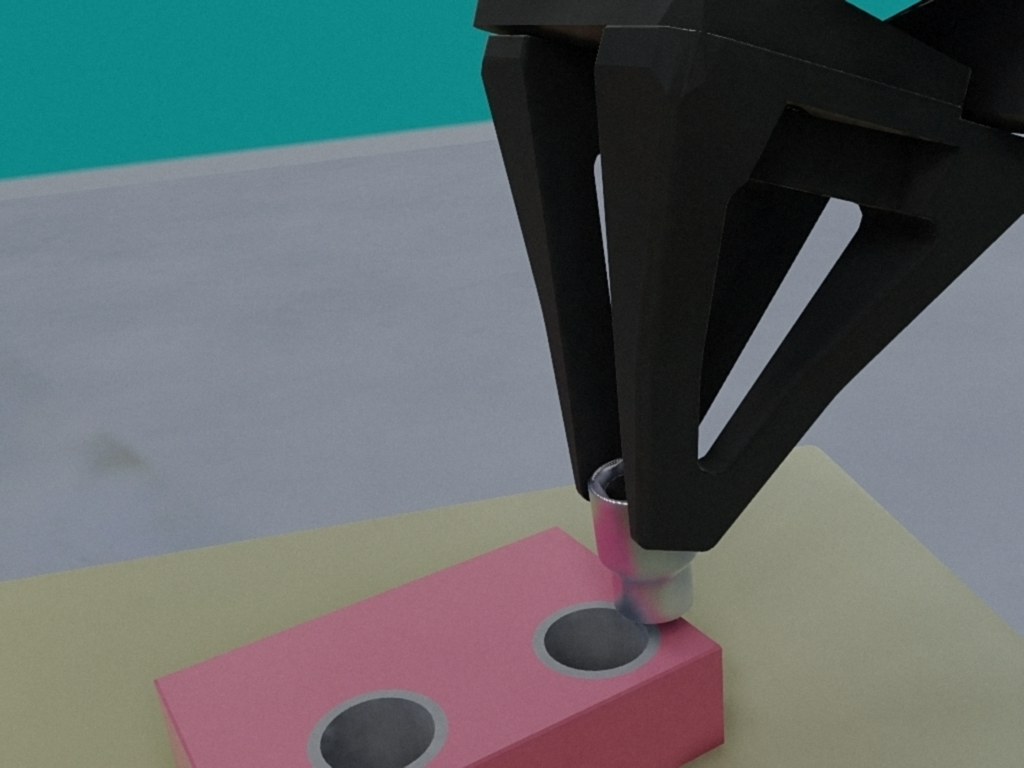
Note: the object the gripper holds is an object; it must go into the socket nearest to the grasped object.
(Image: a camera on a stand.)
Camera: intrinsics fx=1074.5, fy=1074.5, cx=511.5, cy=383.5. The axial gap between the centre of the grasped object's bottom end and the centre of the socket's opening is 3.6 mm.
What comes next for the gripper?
Swing the object's tail end 3° right, pivoting on its leading end. Shift the object 0.0105 m left and 0.0055 m closer to the camera. Then push it straight in.
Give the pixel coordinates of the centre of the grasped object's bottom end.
(654, 599)
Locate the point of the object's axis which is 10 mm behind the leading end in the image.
(648, 551)
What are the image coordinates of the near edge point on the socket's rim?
(596, 670)
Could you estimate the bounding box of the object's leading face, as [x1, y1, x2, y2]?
[613, 575, 695, 624]
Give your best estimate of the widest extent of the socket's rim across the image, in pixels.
105 px
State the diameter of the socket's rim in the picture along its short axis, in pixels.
63 px
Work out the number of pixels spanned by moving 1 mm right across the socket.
5.8
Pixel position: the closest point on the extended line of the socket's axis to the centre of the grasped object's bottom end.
(594, 620)
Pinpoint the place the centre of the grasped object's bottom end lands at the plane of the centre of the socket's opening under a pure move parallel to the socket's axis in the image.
(655, 616)
